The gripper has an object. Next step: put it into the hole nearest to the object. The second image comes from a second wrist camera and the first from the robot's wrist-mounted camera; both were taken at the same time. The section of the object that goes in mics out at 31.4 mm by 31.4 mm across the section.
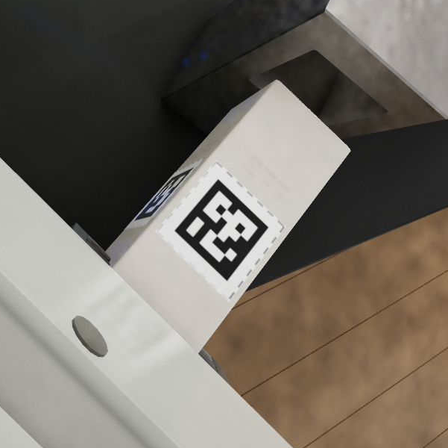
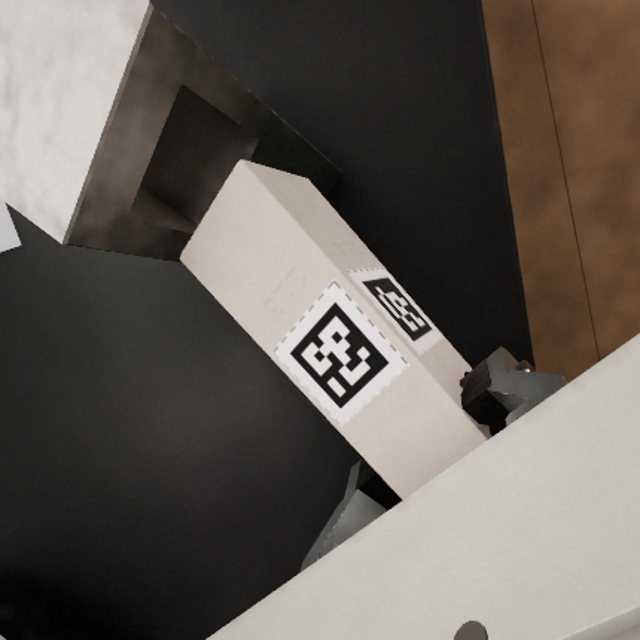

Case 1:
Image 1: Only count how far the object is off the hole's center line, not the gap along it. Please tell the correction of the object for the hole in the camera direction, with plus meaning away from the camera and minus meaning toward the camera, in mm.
-2 mm

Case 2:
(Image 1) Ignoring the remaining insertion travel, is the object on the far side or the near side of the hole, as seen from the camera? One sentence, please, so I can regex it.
It is on the far side.

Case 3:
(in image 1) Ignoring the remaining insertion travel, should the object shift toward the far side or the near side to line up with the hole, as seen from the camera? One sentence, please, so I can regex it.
It should shift toward the near side.

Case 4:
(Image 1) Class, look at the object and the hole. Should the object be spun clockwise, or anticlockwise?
clockwise

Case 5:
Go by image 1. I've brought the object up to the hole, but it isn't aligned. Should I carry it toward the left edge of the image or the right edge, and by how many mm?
The right edge, 3 mm

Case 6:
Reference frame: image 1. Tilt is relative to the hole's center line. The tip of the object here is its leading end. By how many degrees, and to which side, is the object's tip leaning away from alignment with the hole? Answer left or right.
11 degrees, right

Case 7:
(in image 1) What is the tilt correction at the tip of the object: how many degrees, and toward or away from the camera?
5° toward the camera

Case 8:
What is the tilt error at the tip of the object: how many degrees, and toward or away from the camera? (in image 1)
5° away from the camera

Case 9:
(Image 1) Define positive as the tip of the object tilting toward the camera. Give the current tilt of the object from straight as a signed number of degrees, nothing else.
-5
